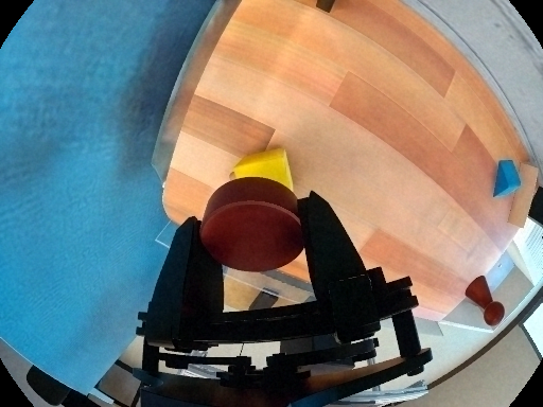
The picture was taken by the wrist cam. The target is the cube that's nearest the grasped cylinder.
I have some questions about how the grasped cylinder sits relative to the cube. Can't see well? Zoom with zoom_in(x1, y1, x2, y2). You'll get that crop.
zoom_in(160, 100, 320, 260)
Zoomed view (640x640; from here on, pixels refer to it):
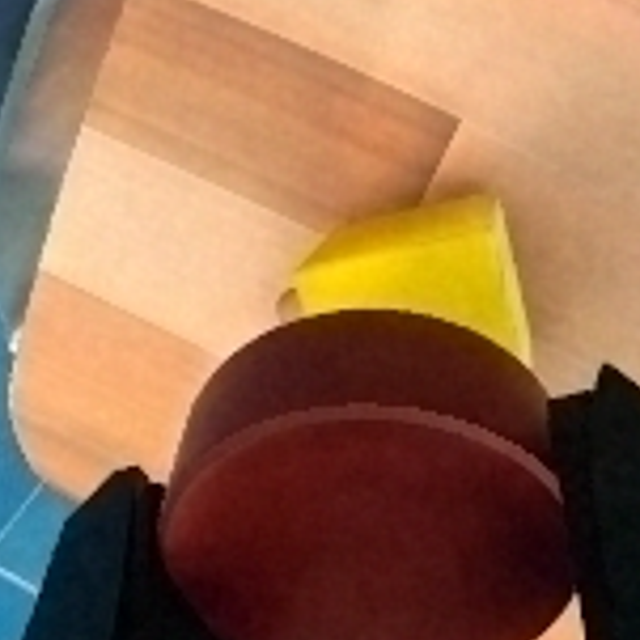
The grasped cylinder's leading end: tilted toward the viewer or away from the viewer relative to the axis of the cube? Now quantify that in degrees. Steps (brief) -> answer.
Leading end at (375, 463)
10 mm back along its center line: (372, 530)
If it were straight, that would be at (360, 510)
The difference has a component of 17.1 px away from the viewer
At about 8.29 px/mm, that's 17.1 / 8.29 = 2.1 mm
Its tail end leans asin(2.1 / 10) = 12° that way, so its leading end points toward the viewer
=> Toward, 12°
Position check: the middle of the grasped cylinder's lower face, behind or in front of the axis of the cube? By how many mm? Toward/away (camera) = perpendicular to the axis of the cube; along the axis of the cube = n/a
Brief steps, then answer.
Leading end at (375, 463), cube at (412, 342)
Gap along the axis ≈ 33.5 mm
Pushed straight on, it lands at (411, 355)
Its miss has a component of 13.0 px away from the viewer
Scale that way ≈ 6.43 px/mm
Offset = 13.0 / 6.43 = 2.0 mm
=> Behind, 2.0 mm
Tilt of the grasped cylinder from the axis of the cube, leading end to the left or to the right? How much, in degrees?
Left, 11°
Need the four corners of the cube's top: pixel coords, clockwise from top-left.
(289, 270), (491, 225), (532, 414), (343, 447)
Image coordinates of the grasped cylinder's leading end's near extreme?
(437, 310)
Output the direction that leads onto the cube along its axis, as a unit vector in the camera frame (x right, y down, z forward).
[0.08, -0.42, 0.91]
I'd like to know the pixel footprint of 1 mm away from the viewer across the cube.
6.5
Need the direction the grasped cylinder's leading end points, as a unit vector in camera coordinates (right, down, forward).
[-0.03, -0.64, 0.77]
